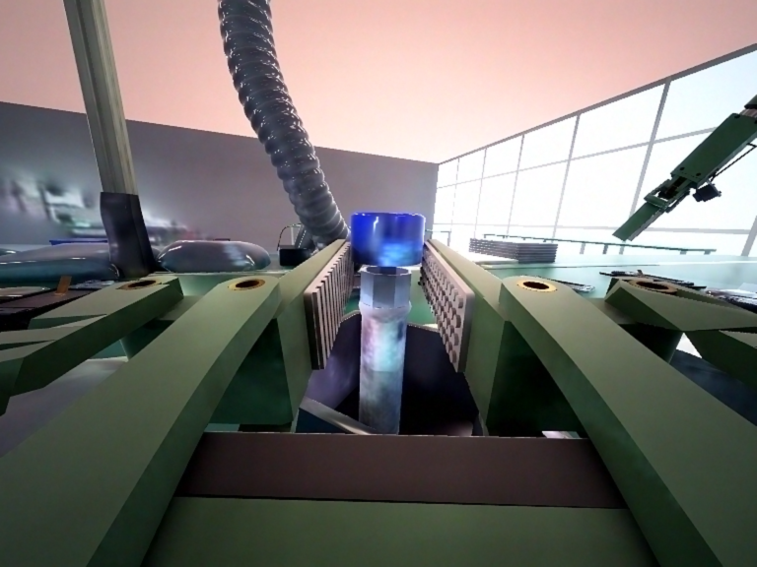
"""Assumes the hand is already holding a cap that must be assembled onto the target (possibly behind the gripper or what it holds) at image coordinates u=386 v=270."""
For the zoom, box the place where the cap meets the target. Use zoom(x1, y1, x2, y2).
zoom(320, 210, 460, 350)
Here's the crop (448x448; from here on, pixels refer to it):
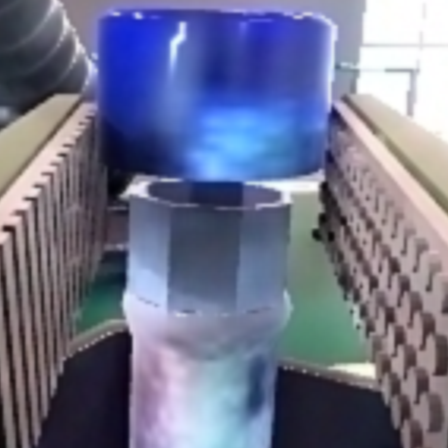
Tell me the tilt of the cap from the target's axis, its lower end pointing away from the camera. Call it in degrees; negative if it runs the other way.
1
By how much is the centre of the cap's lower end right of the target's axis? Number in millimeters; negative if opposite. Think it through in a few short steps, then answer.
Lower end at (210, 160), target at (212, 192)
Gap along the axis ≈ 7.8 mm
Pushed straight on, it lands at (208, 210)
Its miss has a component of 3.4 px left
Scale that way ≈ 6.14 px/mm
Offset = 3.4 / 6.14 = 0.6 mm
Answer: -0.6
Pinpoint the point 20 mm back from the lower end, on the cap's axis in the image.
(215, 24)
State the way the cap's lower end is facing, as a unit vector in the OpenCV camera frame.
[-0.03, 0.97, 0.26]
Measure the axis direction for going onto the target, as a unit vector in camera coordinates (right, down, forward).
[-0.04, 0.97, 0.24]
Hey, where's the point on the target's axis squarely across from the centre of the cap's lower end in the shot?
(214, 147)
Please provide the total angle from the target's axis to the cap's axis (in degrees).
1°
